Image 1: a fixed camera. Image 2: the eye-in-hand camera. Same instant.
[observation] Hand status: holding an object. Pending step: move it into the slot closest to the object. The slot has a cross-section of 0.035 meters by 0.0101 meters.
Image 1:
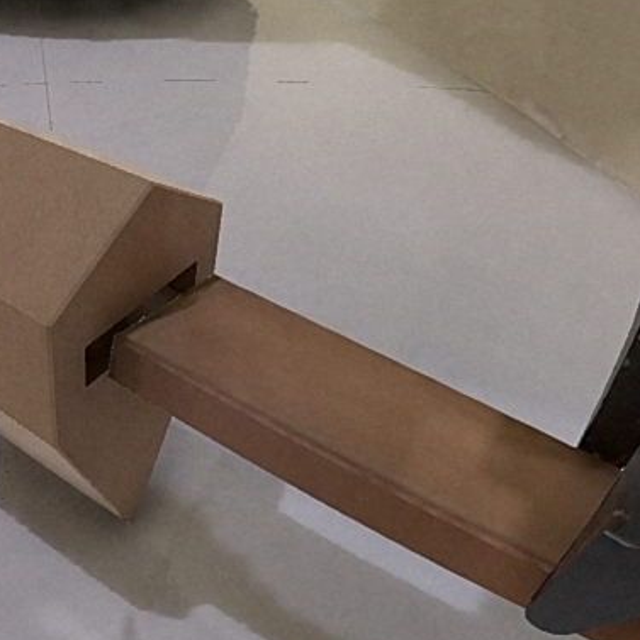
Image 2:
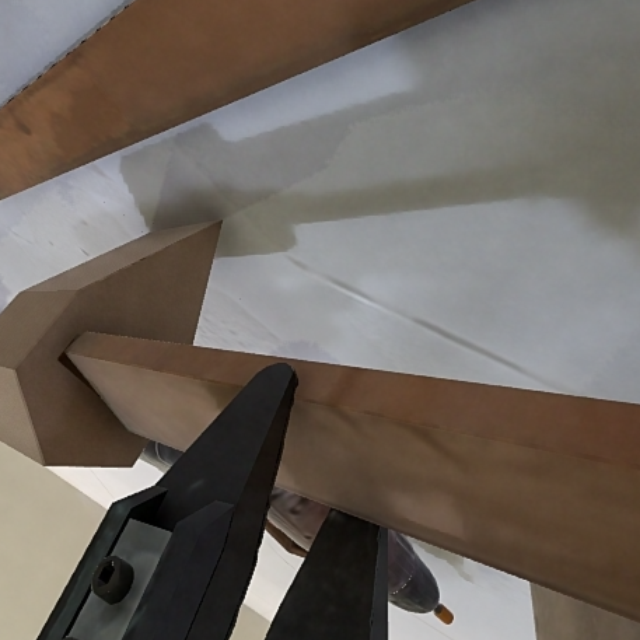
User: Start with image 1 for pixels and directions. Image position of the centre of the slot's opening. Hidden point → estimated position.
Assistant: [145, 320]
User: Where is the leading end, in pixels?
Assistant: [161, 319]
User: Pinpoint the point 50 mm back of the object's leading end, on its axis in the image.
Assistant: [400, 444]
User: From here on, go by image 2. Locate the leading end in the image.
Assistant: [106, 381]
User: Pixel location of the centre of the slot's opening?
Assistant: [106, 381]
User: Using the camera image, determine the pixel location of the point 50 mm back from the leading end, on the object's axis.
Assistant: [209, 408]
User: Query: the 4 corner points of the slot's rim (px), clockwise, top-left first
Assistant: [77, 332], [151, 400], [133, 426], [56, 359]
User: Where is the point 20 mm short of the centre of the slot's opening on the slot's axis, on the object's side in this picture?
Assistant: [140, 388]
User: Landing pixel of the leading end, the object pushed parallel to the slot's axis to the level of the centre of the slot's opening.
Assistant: [101, 380]
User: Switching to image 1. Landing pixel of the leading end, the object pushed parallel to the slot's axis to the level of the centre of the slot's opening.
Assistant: [149, 313]
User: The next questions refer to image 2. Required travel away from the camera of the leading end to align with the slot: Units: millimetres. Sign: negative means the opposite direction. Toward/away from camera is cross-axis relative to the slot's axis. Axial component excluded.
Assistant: 1.6
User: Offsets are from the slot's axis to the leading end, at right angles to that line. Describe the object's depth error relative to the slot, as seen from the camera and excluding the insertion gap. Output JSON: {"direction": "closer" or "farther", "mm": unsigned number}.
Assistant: {"direction": "closer", "mm": 1.6}
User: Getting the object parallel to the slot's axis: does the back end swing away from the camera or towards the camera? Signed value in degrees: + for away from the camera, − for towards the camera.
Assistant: -1
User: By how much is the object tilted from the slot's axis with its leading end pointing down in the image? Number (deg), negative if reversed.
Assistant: -1
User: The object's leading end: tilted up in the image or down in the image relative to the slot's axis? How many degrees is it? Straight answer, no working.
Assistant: Up, 1°
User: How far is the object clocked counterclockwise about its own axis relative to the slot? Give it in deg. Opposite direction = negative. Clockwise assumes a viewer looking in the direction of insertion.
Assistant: -9
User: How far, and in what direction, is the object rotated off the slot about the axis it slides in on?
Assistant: 9 degrees clockwise
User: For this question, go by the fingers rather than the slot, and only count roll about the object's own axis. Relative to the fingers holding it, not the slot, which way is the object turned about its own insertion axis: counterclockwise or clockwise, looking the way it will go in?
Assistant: Clockwise
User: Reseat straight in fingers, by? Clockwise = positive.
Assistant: -9°
